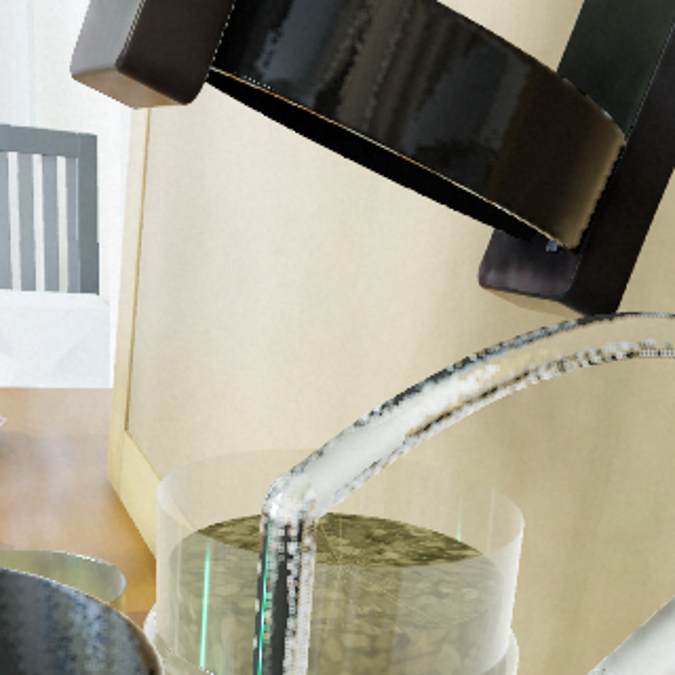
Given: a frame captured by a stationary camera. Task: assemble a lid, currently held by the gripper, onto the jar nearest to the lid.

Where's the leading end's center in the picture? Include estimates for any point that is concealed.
[379, 162]

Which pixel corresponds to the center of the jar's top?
[341, 566]

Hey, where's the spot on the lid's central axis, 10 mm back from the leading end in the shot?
[417, 68]

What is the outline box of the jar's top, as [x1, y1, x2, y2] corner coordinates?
[169, 512, 502, 634]

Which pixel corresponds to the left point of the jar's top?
[169, 553]

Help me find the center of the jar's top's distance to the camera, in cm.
14.1 cm

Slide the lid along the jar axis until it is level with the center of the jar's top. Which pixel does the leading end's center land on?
[351, 547]

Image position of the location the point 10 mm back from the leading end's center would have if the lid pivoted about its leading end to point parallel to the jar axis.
[387, 57]

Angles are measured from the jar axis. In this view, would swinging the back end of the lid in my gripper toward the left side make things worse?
No

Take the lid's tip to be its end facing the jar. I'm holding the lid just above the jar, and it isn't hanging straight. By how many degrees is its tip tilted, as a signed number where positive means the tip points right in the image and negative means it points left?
-18°

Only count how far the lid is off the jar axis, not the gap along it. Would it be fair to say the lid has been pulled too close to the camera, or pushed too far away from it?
pushed

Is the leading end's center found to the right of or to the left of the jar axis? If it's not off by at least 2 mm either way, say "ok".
ok

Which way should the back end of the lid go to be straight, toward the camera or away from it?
Toward the camera, by 7°.

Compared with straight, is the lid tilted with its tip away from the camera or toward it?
It's tilted with its tip toward the camera.
